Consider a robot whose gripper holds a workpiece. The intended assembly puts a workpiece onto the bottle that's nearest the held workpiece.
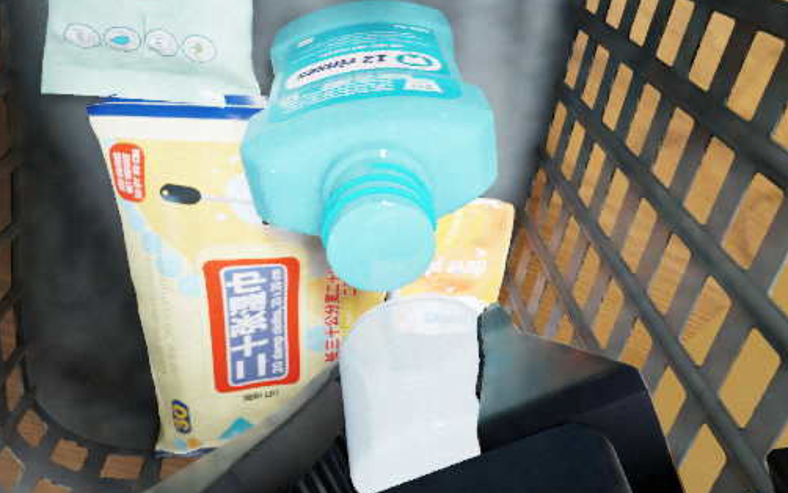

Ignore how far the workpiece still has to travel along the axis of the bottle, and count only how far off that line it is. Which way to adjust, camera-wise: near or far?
Near.

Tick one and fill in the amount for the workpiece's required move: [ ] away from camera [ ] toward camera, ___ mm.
Toward camera, 15 mm

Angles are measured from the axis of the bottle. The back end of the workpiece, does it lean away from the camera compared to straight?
Yes

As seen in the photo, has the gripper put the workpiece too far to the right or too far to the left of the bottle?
It has put it too far to the right.

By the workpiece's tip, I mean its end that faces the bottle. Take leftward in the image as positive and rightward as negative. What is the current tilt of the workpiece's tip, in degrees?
2°
